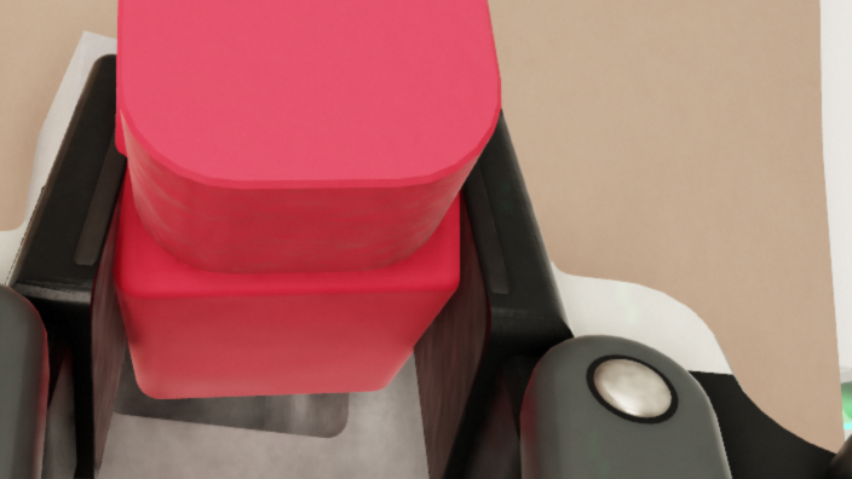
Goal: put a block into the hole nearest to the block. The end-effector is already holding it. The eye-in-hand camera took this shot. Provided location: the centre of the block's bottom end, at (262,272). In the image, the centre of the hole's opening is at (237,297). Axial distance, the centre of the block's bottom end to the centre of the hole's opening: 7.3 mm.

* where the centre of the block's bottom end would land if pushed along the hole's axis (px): (241,286)
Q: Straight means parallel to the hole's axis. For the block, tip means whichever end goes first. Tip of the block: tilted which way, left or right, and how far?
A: 18° to the right
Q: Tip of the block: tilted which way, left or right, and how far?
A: 18° to the right
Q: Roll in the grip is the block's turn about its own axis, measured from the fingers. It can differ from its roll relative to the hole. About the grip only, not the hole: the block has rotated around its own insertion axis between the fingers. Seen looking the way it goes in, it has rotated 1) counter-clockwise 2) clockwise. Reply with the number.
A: 1
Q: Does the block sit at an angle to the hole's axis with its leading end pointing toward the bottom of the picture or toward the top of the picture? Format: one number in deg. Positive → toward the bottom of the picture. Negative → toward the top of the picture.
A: +3
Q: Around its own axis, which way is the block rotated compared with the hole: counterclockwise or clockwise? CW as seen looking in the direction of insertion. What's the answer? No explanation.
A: counterclockwise
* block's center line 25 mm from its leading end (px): (277,190)
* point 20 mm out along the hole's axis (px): (299,255)
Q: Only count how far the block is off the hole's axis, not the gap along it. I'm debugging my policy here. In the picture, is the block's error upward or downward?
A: Upward
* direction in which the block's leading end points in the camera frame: [-0.09, 0.40, 0.91]
